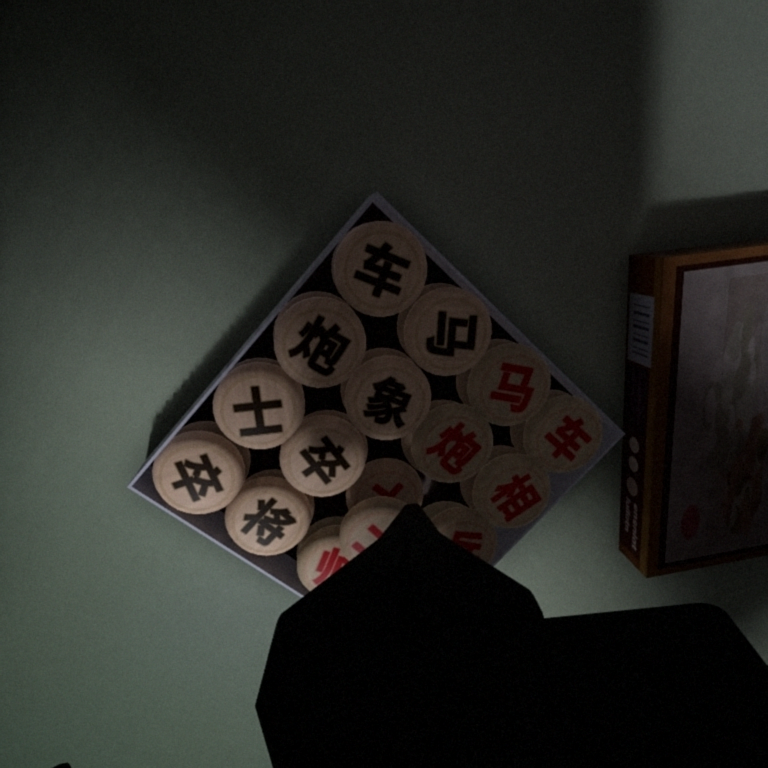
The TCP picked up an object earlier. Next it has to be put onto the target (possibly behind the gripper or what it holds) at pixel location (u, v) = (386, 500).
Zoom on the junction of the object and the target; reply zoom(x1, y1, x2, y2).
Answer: zoom(300, 450, 470, 620)
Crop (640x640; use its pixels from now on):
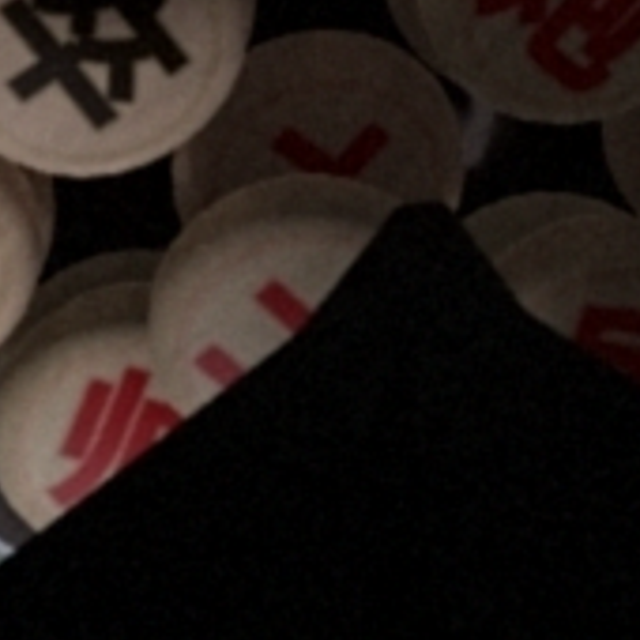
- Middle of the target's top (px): (325, 191)
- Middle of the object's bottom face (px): (305, 296)
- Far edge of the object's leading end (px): (338, 417)
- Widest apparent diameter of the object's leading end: 292 px
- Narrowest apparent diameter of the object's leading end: 253 px
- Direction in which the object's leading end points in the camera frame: [-0.05, -0.30, 0.95]
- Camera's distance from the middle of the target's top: 18.1 cm
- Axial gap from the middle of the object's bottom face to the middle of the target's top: 8.2 mm
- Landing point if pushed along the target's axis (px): (293, 246)
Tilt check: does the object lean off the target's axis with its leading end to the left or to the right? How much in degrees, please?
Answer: 5° right
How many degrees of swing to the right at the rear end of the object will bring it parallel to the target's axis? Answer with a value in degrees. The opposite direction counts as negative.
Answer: 5
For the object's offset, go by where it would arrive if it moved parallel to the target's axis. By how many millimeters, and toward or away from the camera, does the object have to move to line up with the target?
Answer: 4.5 mm toward the camera.
